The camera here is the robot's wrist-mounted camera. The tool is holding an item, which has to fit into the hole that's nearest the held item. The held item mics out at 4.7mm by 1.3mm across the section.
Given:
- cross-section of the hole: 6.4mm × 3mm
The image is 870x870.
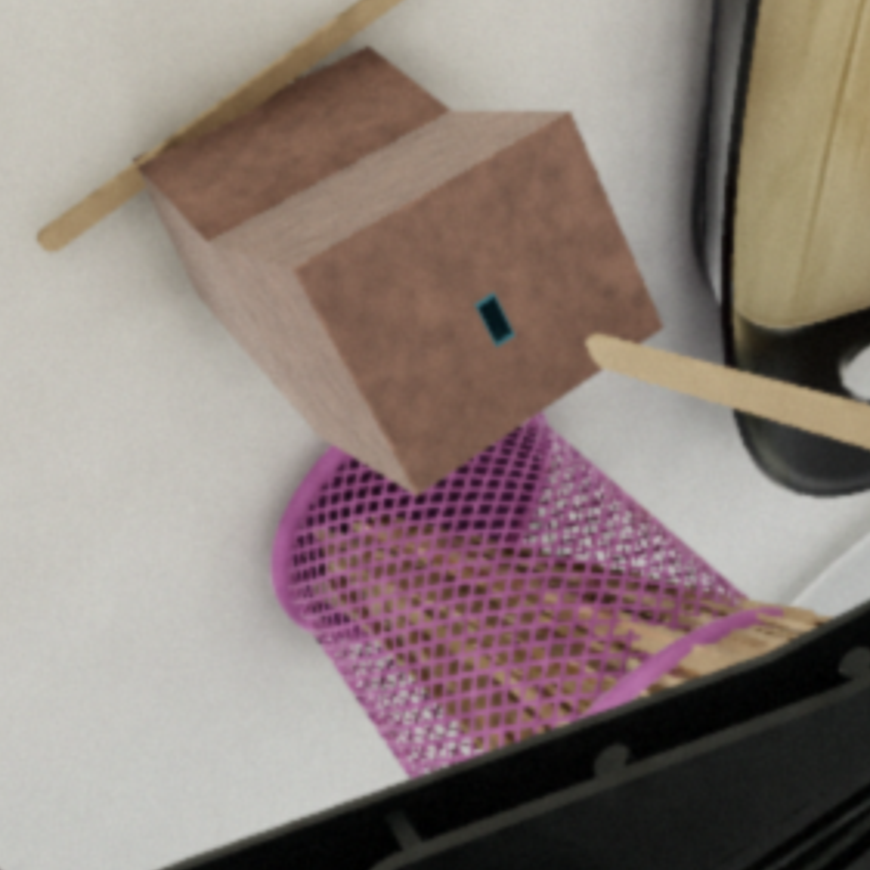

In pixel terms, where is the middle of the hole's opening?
[495, 320]
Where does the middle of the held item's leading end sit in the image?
[593, 349]
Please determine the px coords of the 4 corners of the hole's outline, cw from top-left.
[478, 306], [494, 296], [511, 332], [496, 342]
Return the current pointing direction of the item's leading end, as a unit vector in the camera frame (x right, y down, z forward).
[-0.57, -0.14, 0.81]
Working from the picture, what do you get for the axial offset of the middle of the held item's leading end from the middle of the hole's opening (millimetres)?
29.9
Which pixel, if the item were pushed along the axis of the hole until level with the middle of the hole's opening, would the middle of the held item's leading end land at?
[493, 319]
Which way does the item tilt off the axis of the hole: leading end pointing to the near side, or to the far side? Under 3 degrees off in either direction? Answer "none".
none
